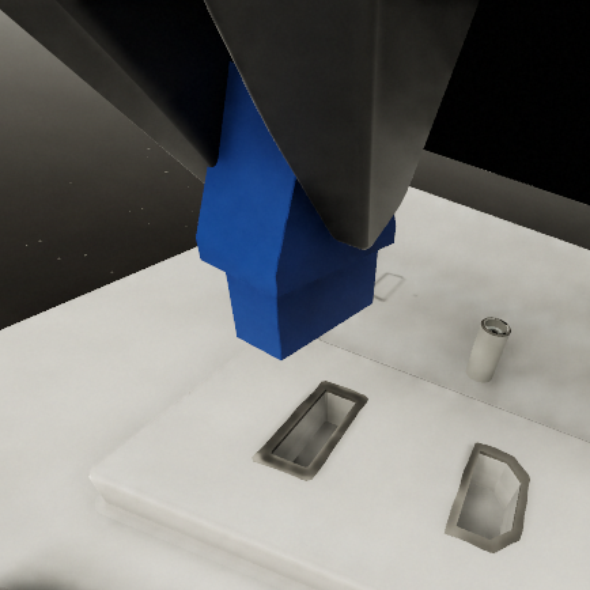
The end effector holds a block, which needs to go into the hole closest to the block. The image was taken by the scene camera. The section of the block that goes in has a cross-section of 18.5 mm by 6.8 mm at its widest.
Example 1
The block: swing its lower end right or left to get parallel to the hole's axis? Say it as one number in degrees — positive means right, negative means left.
0
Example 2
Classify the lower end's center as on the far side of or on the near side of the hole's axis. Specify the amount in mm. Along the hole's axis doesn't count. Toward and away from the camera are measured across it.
near side, 6.7 mm
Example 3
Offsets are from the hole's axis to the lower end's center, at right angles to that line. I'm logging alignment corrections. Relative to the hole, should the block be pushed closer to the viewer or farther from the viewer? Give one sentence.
It should be pushed farther from the viewer.
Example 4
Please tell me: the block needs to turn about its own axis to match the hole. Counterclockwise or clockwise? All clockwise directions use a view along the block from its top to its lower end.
counterclockwise
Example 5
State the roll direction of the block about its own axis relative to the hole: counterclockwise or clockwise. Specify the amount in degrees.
clockwise, 10°
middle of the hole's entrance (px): (317, 424)
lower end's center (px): (312, 317)
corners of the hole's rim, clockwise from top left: (325, 388), (357, 400), (307, 468), (269, 453)
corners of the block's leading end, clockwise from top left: (236, 336), (336, 285), (373, 303), (281, 361)
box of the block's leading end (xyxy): [236, 285, 373, 361]
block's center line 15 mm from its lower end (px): (310, 203)
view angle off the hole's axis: 41°
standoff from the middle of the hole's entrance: 29.8 mm
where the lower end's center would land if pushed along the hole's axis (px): (313, 452)
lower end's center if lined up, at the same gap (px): (317, 292)
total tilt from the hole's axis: 1°
